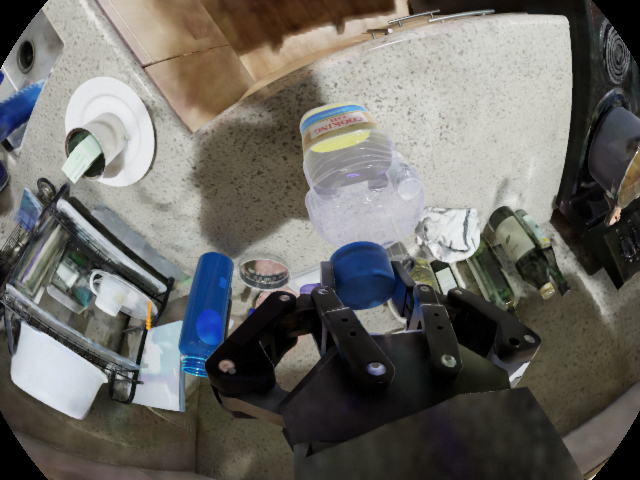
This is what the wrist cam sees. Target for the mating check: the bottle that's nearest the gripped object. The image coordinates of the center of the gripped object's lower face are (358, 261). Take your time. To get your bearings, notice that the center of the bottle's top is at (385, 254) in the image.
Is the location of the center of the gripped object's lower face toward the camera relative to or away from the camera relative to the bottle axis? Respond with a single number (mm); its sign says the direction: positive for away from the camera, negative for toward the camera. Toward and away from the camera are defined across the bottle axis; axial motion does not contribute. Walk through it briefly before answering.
Leading end at (358, 261), bottle at (385, 254)
Gap along the axis ≈ 7.0 mm
Pushed straight on, it lands at (356, 253)
Its miss has a component of 8.8 px toward the camera
Scale that way ≈ 0.87 px/mm
Offset = 8.8 / 0.87 = 10.1 mm
Answer: -10.1

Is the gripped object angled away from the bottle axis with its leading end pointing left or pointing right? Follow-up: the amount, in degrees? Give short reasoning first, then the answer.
Leading end at (358, 261)
20 mm back along its center line: (363, 285)
If it were straight, that would be at (363, 285)
The difference has a component of 0.6 px left
At about 1.57 px/mm, that's 0.6 / 1.57 = 0.4 mm
Its rear end leans asin(0.4 / 20) = 1° that way, so its leading end points right
Answer: right, 1°

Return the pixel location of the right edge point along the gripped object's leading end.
(388, 253)

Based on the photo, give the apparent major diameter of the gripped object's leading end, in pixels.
60 px

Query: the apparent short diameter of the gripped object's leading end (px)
38 px

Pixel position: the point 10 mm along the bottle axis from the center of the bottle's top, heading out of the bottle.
(388, 265)

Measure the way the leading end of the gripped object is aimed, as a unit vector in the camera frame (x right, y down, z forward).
[-0.05, -0.71, 0.70]

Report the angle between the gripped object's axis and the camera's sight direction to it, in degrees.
51°

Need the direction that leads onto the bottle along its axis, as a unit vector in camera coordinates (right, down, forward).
[-0.07, -0.72, 0.69]
